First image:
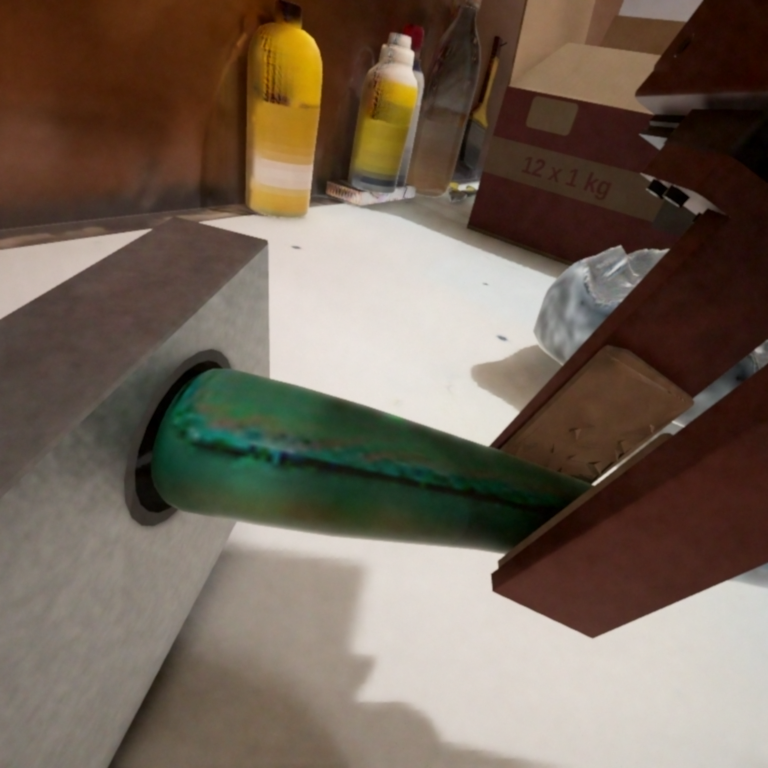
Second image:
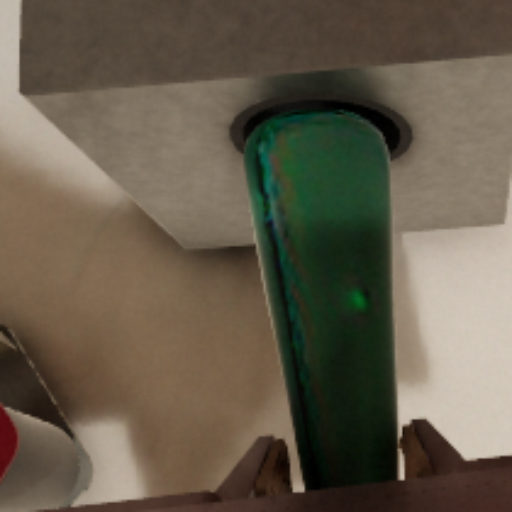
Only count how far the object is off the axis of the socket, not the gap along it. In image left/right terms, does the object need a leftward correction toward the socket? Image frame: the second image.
No

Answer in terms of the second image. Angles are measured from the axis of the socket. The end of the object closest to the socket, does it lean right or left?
It leans left.

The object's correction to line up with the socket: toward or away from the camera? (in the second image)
Away

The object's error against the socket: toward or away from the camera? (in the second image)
Toward
